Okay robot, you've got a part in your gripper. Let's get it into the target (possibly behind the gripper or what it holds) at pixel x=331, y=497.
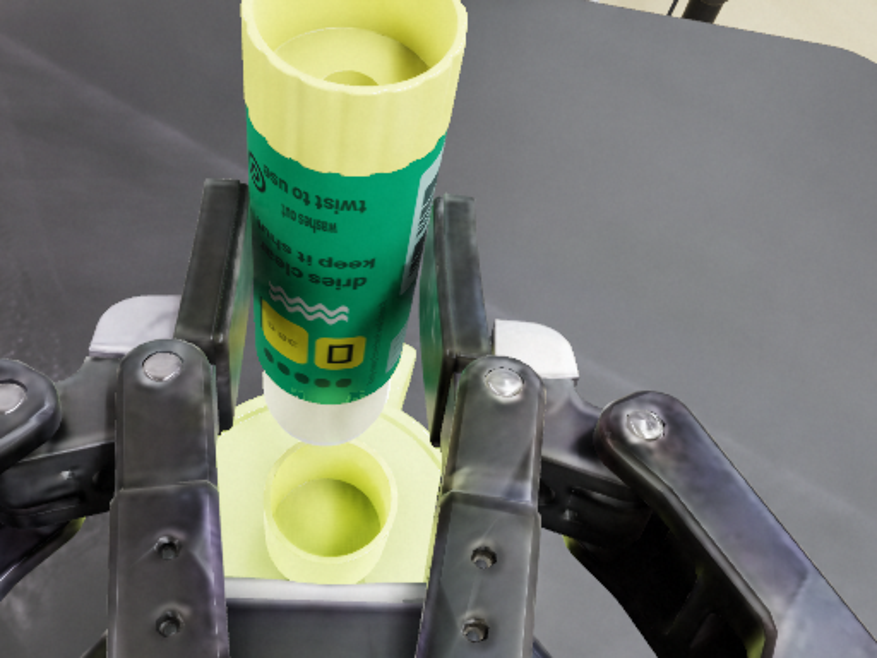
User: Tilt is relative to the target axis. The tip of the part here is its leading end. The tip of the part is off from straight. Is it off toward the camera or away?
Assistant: toward
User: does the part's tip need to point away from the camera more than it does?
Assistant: yes
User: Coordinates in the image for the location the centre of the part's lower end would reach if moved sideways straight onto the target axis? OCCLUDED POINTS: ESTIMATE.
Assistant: (334, 475)
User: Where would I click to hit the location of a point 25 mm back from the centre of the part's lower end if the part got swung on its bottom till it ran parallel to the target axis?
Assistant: (329, 348)
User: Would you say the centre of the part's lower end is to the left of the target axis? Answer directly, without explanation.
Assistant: yes
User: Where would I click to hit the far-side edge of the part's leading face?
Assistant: (330, 349)
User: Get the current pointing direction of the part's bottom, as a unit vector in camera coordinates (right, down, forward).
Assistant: [-0.13, 0.52, 0.84]
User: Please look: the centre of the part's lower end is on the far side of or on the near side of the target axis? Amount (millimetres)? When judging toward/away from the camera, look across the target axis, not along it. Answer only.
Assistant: 18 mm to the far side
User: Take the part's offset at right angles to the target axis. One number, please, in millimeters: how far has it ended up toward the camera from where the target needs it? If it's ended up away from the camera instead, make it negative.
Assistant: -18 mm
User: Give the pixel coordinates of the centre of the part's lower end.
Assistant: (325, 397)
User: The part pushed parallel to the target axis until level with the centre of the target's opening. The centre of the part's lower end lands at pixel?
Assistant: (322, 422)
